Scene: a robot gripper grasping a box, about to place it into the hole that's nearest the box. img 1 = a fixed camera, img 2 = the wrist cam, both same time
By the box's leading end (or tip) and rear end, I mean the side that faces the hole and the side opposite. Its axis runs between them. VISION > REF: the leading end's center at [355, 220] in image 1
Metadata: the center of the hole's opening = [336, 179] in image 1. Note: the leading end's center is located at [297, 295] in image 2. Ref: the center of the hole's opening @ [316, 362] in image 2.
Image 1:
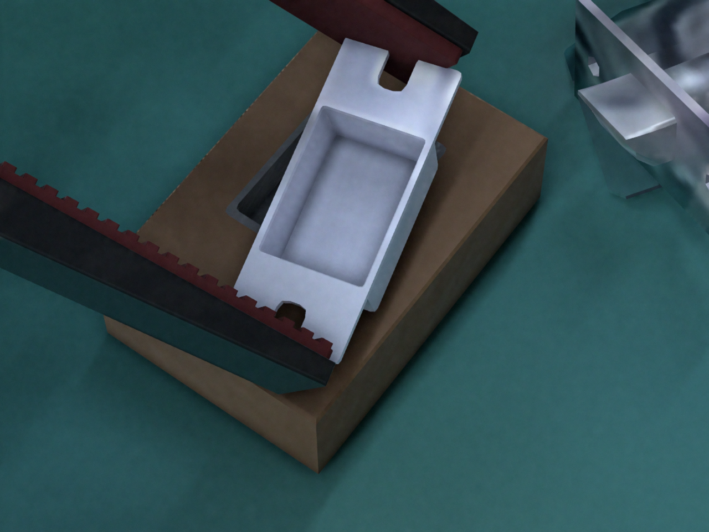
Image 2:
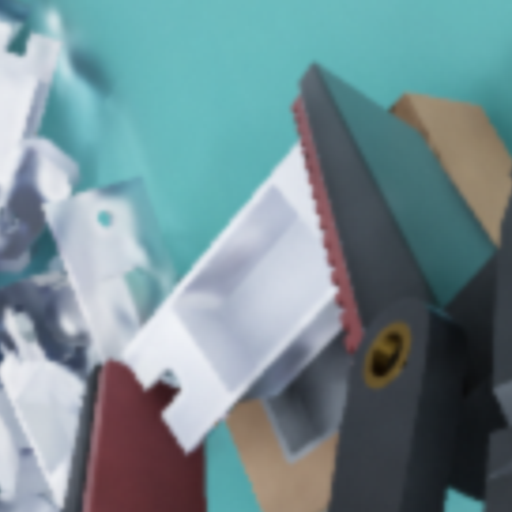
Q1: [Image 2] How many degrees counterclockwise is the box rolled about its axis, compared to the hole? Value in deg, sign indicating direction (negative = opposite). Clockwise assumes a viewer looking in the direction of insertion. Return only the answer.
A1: 12

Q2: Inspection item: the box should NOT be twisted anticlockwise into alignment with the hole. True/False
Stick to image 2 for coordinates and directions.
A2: True

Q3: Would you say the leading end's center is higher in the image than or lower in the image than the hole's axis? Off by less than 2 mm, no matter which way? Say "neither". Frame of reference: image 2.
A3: higher

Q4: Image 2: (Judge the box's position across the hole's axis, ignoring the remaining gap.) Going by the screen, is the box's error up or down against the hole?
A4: The error is up on the screen.

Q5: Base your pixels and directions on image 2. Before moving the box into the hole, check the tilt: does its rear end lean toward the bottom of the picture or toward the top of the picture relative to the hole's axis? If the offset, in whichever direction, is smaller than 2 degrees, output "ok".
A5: up

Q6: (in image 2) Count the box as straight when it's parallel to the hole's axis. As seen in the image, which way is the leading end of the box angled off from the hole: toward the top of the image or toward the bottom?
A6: bottom

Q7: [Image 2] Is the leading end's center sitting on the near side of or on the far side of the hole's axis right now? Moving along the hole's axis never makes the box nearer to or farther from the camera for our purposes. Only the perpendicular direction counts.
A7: near side

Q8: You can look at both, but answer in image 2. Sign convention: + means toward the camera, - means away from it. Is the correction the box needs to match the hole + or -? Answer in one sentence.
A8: The correction is -.

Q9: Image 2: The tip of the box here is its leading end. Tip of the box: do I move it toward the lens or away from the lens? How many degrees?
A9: Toward the lens, 13°
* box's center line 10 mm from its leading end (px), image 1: [346, 202]
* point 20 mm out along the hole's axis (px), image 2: [237, 373]
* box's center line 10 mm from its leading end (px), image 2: [266, 292]
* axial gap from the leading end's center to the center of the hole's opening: 0.0058 m
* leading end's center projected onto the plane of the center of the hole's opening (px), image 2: [319, 293]
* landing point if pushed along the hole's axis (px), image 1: [355, 235]

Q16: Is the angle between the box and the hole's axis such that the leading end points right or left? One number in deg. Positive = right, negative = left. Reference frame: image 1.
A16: 10

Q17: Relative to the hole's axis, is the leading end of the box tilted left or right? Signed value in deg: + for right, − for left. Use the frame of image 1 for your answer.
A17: 10
